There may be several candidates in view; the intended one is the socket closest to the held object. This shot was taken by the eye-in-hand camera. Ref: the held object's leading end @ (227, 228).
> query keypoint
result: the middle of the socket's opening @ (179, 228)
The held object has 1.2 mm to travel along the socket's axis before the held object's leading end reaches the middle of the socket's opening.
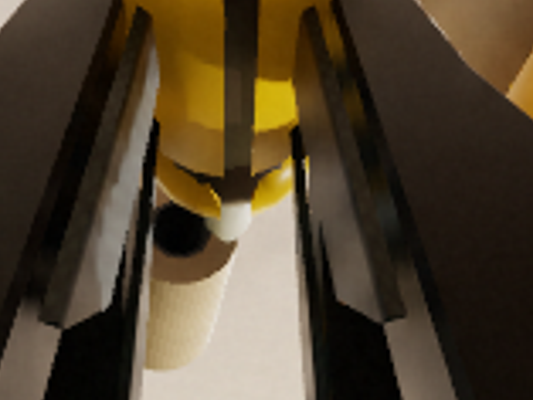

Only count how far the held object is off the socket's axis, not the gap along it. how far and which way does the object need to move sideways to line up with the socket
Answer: 5.4 mm left

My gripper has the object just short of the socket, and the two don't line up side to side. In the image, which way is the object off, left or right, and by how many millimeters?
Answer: Right, 5.4 mm

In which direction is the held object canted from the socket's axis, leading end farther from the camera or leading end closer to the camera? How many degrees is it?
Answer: farther, 11°

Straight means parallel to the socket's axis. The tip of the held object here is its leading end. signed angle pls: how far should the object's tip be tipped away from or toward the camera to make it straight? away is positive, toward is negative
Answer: -11°
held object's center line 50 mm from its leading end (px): (228, 40)
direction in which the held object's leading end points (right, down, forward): [-0.03, 0.50, 0.87]
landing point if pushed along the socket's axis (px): (226, 233)
